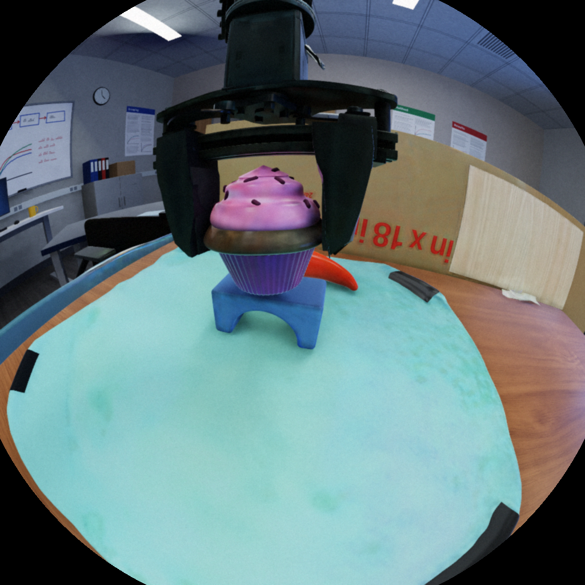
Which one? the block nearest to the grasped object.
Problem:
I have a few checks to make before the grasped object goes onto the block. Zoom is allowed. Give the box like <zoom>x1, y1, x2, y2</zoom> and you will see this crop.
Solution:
<zoom>110, 70, 410, 370</zoom>
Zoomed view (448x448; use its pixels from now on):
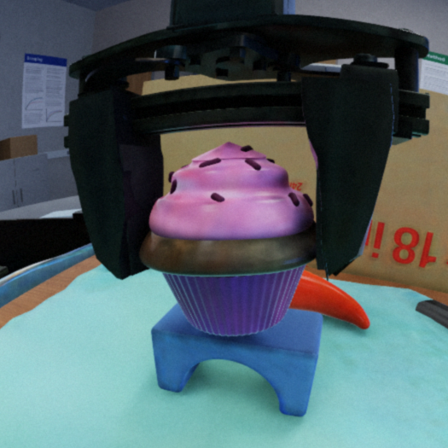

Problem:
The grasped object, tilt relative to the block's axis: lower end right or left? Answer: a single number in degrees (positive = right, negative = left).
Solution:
4

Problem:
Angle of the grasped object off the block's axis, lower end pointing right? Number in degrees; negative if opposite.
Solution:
4

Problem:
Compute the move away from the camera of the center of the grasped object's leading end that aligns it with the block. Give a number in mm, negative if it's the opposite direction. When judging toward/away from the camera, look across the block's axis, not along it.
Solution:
14.6

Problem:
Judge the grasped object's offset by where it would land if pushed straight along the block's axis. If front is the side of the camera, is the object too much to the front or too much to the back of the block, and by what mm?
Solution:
Too much to the front, 14.6 mm.

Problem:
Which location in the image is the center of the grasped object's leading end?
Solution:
(236, 312)

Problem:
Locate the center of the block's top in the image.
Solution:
(241, 318)

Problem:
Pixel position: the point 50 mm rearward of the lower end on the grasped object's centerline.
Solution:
(229, 144)

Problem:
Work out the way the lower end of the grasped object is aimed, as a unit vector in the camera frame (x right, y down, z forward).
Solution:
[0.00, 0.86, 0.51]

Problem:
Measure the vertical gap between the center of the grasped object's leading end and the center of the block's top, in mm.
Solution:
9.7 mm

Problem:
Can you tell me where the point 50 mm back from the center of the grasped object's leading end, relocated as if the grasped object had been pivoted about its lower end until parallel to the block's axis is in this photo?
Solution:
(243, 143)
